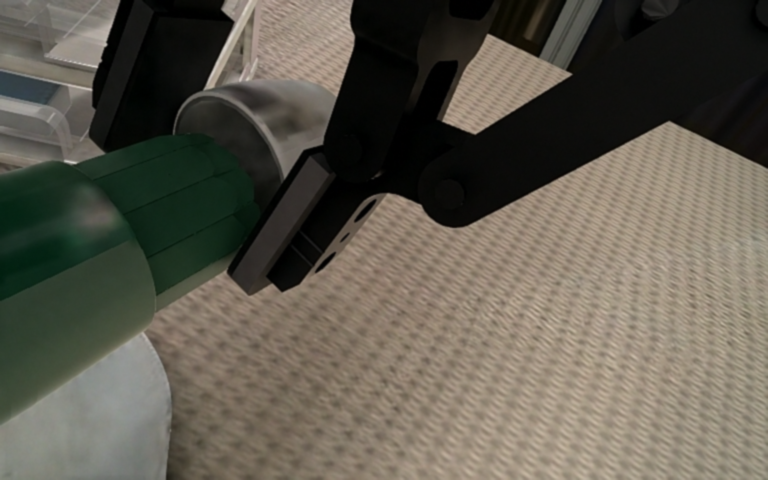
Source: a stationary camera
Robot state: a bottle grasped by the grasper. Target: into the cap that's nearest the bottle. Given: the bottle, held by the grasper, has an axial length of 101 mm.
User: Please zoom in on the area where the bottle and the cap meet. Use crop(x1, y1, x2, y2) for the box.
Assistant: crop(0, 0, 400, 400)
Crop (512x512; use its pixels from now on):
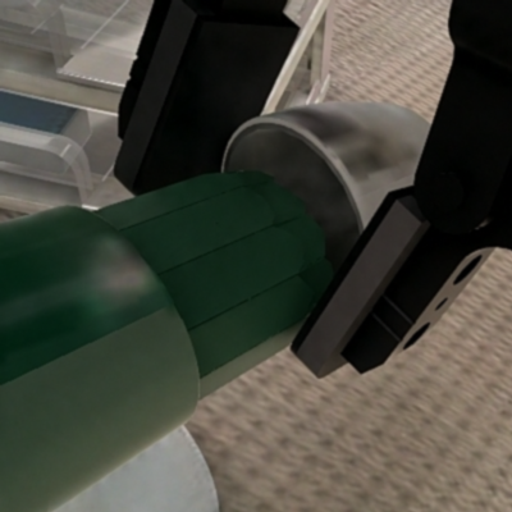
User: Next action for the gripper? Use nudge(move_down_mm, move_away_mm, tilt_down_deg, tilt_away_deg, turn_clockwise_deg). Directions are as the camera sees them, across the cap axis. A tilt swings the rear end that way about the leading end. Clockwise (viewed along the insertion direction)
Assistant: nudge(-3.0, -3.3, 0, 0, 0)
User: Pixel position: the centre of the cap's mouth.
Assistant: (291, 222)
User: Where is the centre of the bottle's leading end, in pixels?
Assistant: (275, 248)
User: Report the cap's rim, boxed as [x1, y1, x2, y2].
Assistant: [227, 128, 363, 307]
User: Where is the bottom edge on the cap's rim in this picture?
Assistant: (333, 306)
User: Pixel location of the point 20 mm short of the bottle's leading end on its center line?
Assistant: (182, 291)
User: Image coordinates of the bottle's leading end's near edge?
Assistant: (323, 227)
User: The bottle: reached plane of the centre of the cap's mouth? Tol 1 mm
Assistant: No
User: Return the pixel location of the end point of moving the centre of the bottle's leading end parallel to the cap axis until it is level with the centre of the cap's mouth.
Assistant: (289, 241)
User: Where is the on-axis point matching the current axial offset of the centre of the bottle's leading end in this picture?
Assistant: (277, 229)
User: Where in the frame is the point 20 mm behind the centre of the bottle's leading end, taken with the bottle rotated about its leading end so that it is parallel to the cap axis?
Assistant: (182, 291)
